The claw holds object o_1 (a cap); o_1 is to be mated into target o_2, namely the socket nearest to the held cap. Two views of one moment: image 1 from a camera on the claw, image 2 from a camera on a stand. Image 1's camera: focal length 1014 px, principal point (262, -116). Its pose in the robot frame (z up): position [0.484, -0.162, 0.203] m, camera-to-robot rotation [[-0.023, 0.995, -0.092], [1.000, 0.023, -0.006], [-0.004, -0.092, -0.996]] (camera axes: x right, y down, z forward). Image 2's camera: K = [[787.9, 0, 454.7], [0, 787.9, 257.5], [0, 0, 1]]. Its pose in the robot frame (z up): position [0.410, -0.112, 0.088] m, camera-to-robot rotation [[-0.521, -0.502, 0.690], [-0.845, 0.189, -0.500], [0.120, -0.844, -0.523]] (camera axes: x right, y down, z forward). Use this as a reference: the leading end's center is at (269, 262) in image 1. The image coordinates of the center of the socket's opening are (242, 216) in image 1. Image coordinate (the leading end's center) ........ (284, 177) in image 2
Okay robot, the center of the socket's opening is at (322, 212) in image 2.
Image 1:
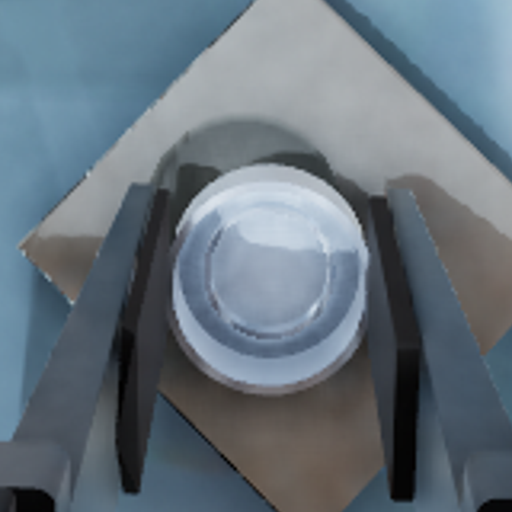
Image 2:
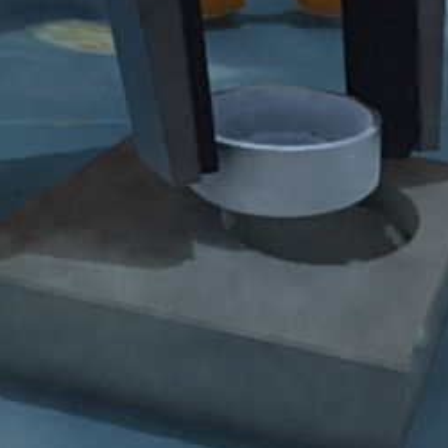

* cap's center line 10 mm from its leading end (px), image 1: (268, 283)
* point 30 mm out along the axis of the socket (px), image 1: (238, 263)
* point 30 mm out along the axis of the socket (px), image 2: (328, 51)
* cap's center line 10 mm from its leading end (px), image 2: (283, 125)
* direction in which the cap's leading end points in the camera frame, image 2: [-0.09, 0.88, 0.47]
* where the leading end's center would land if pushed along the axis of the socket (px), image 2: (284, 199)
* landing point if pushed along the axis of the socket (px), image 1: (269, 255)
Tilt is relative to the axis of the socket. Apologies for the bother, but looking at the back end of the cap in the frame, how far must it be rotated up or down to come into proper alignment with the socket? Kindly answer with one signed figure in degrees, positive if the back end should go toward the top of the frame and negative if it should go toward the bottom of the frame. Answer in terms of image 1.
+4°
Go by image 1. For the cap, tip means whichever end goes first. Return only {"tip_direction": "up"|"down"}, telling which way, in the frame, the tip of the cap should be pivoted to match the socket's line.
{"tip_direction": "down"}
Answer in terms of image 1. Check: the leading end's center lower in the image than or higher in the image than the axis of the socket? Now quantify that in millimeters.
lower, 6.7 mm
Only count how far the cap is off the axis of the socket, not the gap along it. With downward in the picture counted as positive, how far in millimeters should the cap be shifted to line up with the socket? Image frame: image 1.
-6.7 mm
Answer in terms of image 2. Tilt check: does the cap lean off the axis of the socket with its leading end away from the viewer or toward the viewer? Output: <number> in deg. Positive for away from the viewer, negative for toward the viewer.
-3
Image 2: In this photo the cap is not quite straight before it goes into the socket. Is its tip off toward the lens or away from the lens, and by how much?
Toward the lens, 3°
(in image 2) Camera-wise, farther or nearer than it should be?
Farther
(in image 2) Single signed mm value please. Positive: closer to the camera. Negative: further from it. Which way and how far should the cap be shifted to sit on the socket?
4.2
